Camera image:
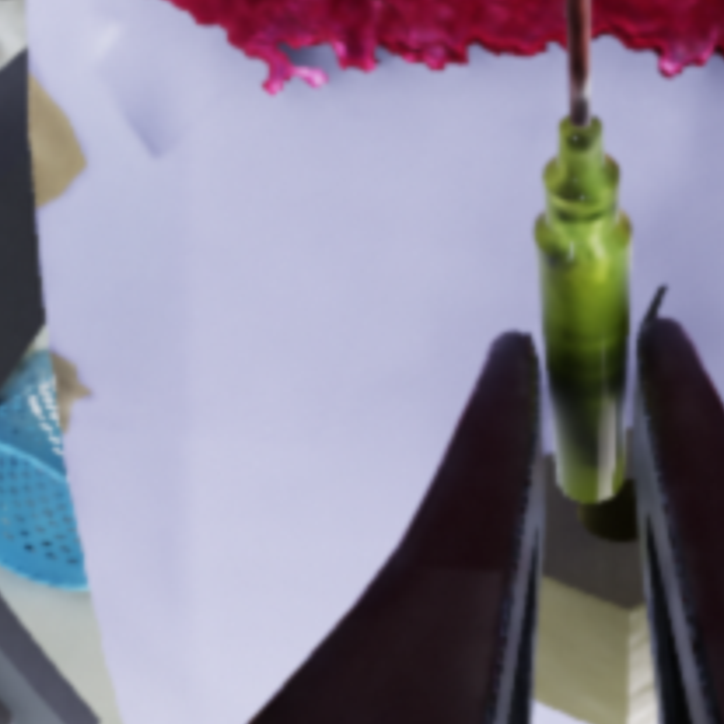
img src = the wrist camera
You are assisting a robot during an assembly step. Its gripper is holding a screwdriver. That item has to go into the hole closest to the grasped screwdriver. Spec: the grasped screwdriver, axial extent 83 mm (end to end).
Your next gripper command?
Swing the screwdriver's back end 12 deg further from the camera, pivoting on its leading end. Move the screwdriver 4.0 mm to the right and 4.5 mm further from the camera. Then guide it straight in.
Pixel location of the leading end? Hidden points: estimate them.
(590, 477)
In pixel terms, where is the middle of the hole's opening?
(623, 510)
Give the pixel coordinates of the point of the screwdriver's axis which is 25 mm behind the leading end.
(587, 368)
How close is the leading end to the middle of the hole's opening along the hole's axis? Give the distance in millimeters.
12.7 mm
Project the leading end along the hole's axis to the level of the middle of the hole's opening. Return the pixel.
(592, 536)
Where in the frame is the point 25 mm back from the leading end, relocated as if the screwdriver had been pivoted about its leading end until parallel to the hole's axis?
(585, 332)
